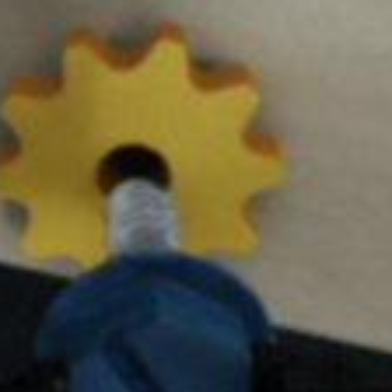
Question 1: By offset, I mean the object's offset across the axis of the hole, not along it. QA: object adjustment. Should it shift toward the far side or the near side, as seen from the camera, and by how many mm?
Near side, 3.7 mm
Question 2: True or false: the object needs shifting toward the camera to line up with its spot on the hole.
True
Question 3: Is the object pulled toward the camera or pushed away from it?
pushed
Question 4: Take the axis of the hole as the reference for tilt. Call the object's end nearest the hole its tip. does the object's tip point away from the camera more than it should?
yes
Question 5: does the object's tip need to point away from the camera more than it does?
no
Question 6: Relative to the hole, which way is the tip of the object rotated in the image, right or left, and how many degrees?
Left, 5 degrees
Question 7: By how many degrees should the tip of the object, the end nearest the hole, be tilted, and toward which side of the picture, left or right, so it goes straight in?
5° to the right
